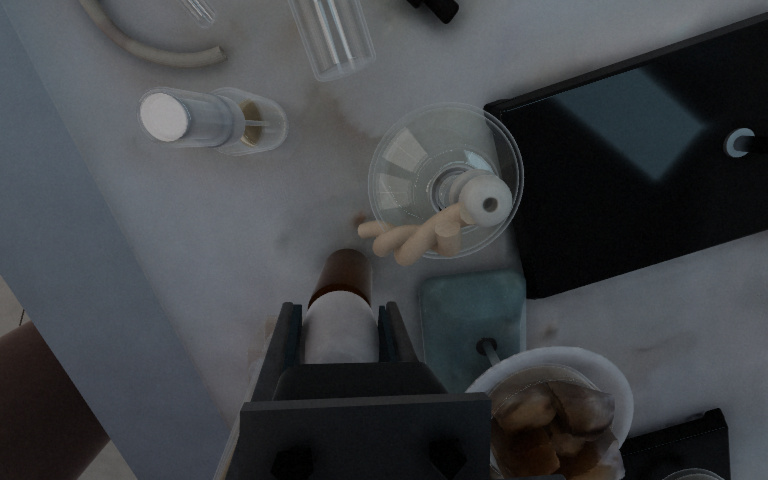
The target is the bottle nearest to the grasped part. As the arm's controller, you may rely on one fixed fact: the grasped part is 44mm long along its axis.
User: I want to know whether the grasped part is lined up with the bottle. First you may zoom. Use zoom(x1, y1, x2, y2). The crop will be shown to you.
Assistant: zoom(280, 230, 470, 420)
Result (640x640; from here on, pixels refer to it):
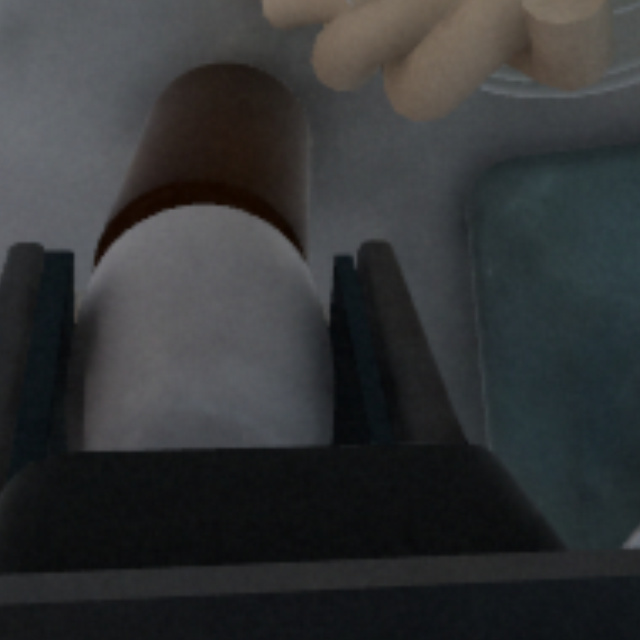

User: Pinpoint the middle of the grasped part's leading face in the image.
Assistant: (201, 317)

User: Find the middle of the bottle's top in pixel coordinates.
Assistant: (200, 288)

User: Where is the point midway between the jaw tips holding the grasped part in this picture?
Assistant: (201, 323)

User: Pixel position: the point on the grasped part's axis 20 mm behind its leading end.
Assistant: (201, 383)

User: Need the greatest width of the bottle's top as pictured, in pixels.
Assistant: 205

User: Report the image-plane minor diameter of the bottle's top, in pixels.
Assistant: 183

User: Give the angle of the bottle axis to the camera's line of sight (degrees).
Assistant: 29

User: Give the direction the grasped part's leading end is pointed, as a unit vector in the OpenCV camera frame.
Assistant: [-0.12, -0.13, 0.98]

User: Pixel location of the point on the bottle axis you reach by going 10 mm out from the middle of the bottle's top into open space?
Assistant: (194, 324)

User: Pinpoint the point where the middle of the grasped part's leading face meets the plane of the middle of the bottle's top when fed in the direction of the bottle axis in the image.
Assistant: (214, 237)

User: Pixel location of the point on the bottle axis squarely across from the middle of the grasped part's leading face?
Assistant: (186, 374)

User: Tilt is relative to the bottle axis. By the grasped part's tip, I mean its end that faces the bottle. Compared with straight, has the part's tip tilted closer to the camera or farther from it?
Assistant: Farther from the camera.

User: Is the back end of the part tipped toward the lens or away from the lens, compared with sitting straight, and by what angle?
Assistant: Toward the lens, 10°

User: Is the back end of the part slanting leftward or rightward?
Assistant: It slants rightward.

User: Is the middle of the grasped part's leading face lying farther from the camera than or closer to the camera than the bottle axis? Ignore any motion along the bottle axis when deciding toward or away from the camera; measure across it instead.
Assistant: closer

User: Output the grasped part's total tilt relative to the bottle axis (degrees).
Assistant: 10
